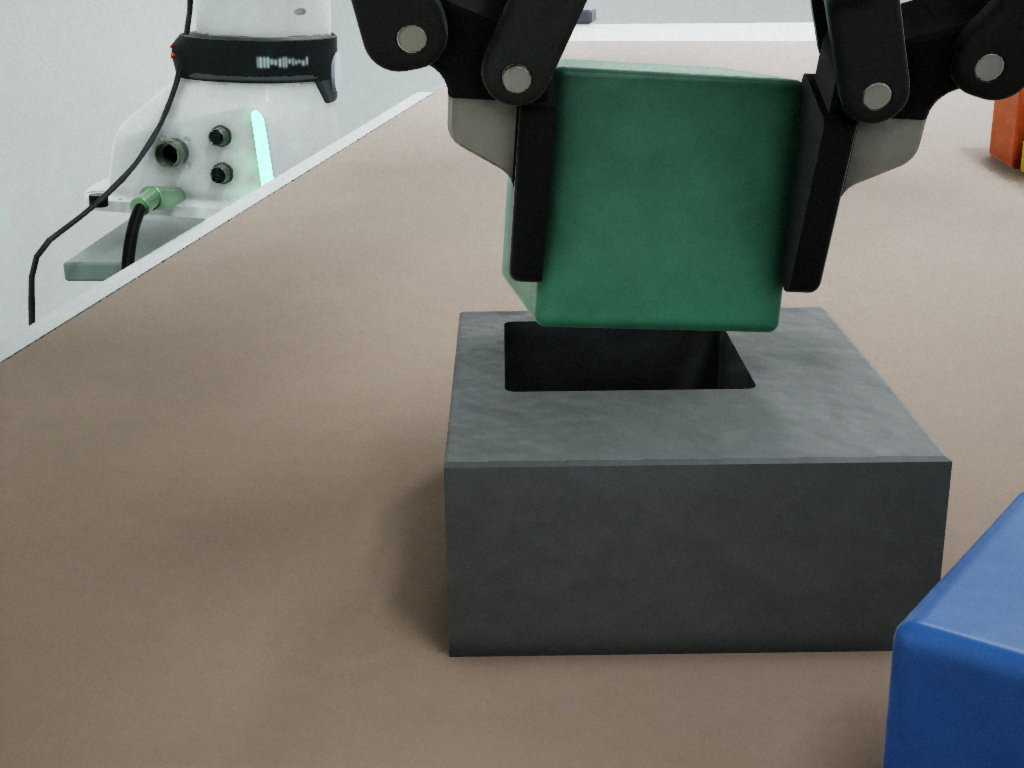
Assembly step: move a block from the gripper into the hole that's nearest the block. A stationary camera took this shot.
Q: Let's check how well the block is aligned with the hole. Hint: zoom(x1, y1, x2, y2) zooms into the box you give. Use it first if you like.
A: zoom(320, 0, 830, 510)
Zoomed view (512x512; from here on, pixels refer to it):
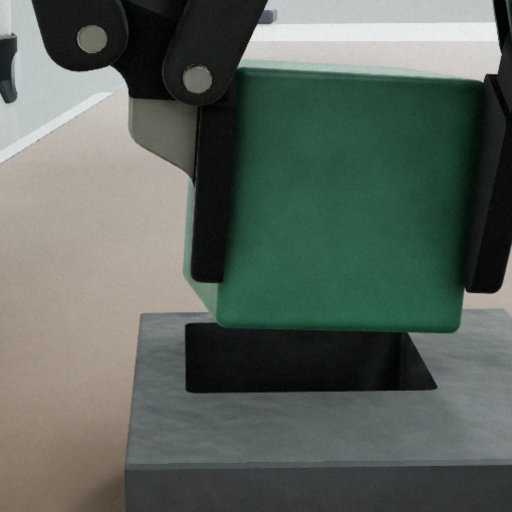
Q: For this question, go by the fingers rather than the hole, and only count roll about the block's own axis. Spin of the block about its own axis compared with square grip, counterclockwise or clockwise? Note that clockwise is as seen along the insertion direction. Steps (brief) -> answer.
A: Across its bottom, its midline runs from [197, 302] to [423, 309]
Square in the fingers, that would run from [196, 299] to [426, 312]
So it's rolled about 7° counterclockwise
=> Counterclockwise
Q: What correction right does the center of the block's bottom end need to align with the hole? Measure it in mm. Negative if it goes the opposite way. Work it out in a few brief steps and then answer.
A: Bottom at [312, 306], hole at [301, 353]
Gap along the axis ≈ 10.5 mm
Pushed straight in, it lands at [311, 353]
Its miss has a component of 9.2 px right
Scale that way ≈ 4.64 px/mm
Offset = 9.2 / 4.64 = 2.0 mm
=> -2.0
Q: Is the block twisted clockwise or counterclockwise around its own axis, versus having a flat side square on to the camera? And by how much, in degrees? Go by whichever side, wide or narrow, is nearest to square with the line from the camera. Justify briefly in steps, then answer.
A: Across its bottom, its midline runs from [197, 302] to [423, 309]
Square to the camera, that would run from [197, 296] to [428, 315]
So it's rolled about 14° counterclockwise
=> 14° counterclockwise
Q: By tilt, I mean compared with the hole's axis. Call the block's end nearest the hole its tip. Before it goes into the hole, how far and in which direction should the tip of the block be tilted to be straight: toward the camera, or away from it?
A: 4° away from the camera
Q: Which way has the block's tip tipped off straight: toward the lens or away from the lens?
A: Toward the lens, by 4°.
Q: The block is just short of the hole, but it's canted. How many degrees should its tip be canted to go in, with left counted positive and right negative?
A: -4°
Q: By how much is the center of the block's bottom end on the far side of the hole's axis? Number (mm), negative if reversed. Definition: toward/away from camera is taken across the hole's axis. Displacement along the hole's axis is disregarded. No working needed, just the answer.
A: 0.6
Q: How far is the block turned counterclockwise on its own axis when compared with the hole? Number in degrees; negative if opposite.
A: 8
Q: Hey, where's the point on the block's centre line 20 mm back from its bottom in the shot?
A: [319, 212]
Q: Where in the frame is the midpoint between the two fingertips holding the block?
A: [339, 274]
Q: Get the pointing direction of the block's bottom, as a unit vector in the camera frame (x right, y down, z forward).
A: [-0.06, 0.96, 0.26]
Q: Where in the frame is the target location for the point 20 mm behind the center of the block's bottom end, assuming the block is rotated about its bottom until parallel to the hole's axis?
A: [313, 213]
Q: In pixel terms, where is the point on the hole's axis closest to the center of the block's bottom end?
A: [302, 306]
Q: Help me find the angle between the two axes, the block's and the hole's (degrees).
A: 5
